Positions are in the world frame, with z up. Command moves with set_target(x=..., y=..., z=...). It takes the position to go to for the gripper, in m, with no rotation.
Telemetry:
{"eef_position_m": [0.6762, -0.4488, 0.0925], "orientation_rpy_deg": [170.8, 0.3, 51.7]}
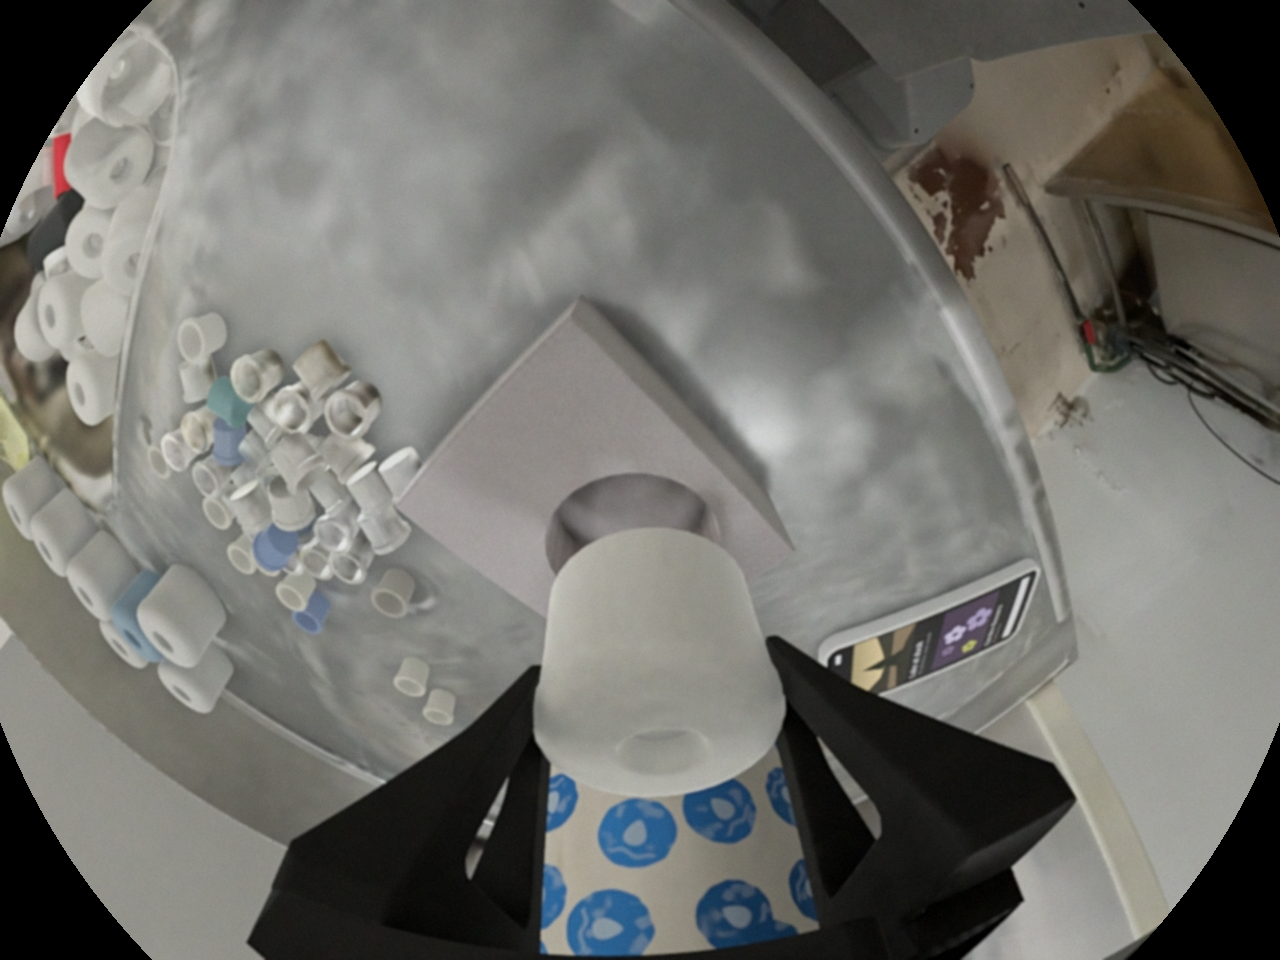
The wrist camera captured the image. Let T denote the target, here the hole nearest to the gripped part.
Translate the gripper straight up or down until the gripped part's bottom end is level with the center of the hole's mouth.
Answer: set_target(x=0.6762, y=-0.4488, z=0.0638)
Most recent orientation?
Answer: [170.8, 0.3, 51.7]
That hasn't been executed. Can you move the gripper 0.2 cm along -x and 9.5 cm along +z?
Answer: set_target(x=0.6742, y=-0.4488, z=0.1875)
